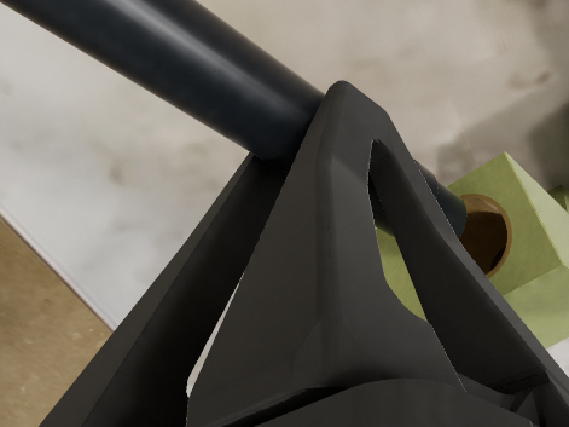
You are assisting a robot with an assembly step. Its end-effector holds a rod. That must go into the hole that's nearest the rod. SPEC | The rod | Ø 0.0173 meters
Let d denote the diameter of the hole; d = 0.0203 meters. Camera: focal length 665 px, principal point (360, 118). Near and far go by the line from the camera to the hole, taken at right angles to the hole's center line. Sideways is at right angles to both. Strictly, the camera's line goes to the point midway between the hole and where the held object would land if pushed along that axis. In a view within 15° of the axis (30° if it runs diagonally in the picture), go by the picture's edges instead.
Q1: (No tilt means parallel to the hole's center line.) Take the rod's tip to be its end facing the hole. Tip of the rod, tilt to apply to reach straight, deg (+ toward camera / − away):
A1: -12.4°
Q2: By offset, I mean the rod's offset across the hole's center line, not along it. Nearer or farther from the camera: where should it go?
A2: nearer
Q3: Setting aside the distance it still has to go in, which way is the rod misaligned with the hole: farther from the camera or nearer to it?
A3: Farther
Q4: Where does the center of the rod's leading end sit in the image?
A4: (440, 223)
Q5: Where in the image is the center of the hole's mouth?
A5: (466, 238)
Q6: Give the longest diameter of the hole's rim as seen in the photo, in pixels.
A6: 85 px
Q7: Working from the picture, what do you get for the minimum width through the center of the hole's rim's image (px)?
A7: 75 px
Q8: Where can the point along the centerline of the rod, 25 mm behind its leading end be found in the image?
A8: (371, 177)
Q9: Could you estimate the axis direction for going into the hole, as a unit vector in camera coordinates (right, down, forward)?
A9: [0.54, 0.41, 0.73]
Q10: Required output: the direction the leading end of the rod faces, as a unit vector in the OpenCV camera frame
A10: [0.66, 0.48, 0.57]
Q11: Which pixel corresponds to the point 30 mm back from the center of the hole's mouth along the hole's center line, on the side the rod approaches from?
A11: (405, 198)
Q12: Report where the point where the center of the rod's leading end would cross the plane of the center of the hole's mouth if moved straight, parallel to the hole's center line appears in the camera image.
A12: (453, 231)
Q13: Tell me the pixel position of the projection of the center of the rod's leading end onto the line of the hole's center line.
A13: (454, 230)
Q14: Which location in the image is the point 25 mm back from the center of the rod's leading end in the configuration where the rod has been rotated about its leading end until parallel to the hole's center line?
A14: (386, 187)
